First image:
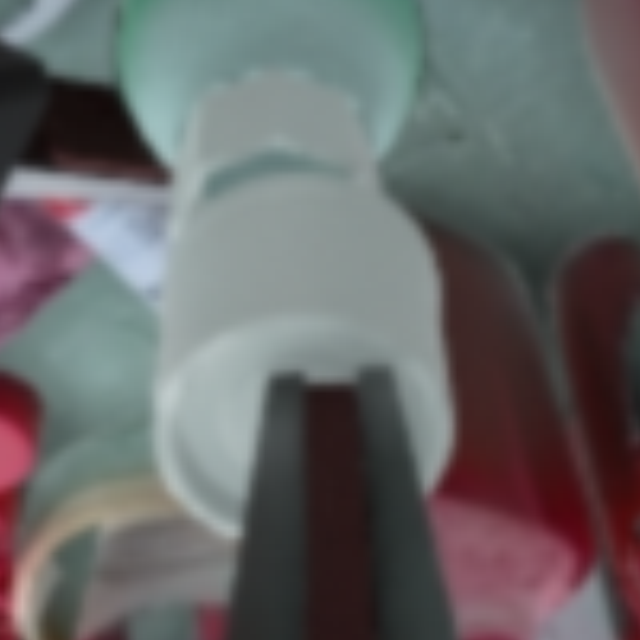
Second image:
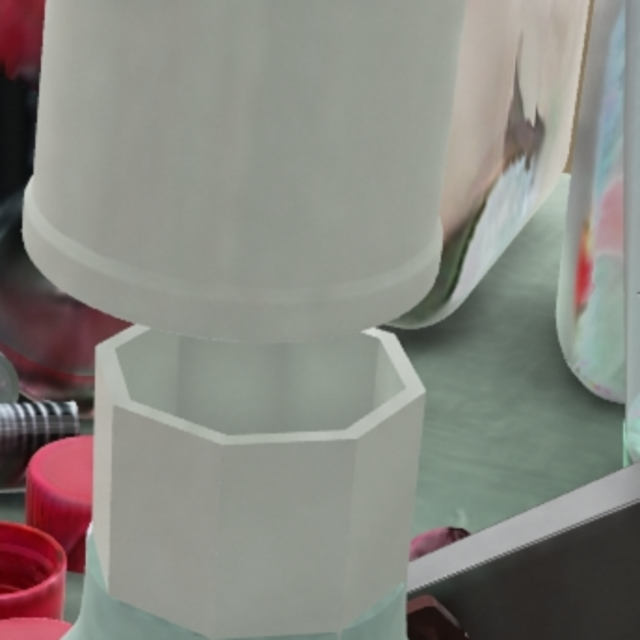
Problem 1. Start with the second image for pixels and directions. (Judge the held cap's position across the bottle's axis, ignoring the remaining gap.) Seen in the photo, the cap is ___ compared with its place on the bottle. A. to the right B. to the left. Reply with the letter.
B

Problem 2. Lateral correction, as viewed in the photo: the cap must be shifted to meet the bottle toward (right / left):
Right

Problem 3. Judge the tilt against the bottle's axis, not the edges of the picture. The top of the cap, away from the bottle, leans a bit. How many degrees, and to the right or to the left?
3° to the right

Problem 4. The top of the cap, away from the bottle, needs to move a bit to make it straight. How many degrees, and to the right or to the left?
3° to the left
